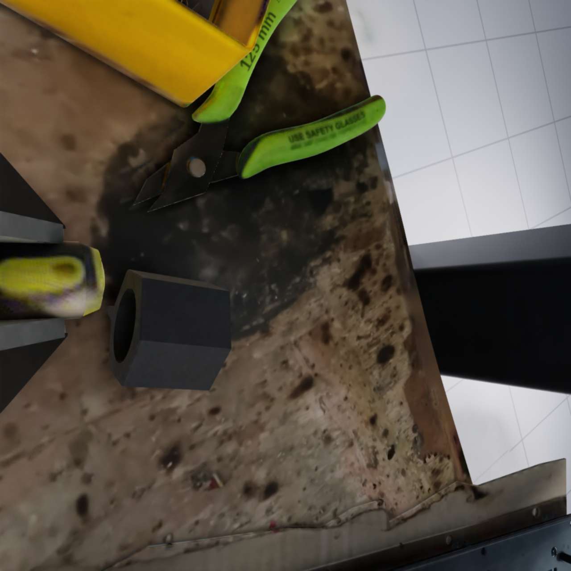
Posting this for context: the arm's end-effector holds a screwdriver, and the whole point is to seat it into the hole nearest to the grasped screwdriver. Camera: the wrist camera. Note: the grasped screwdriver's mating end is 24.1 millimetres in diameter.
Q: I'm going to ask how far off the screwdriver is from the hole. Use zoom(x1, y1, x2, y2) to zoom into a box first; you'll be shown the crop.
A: zoom(0, 150, 280, 430)
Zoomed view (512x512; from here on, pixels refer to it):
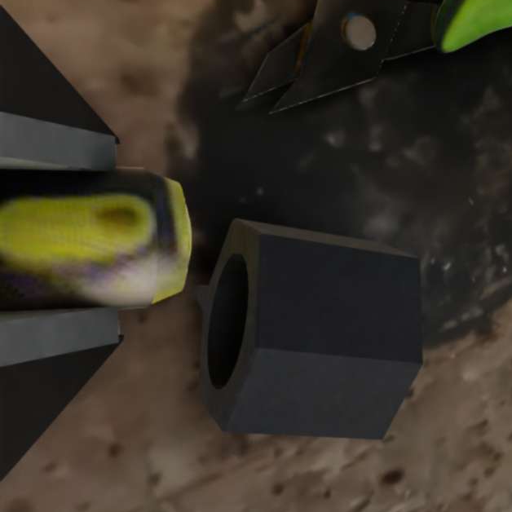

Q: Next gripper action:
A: Tilt the screwdriver's rear end 10 degrees toward the top of the picture and 2 degrees toward the viewer, pivoting on its leading end. Shift the screwdriver 14 mm toward the bottom of the picture and 4 mm away from the viewer. Then slide it straight in.
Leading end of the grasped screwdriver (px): (187, 236)
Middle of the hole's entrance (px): (226, 320)
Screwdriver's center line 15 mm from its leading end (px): (92, 238)
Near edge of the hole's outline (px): (245, 325)
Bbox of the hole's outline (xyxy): [207, 251, 248, 389]
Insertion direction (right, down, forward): [0.84, 0.15, 0.52]
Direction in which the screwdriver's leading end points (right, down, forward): [0.87, -0.03, 0.49]
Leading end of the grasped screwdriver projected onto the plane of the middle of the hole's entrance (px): (243, 245)
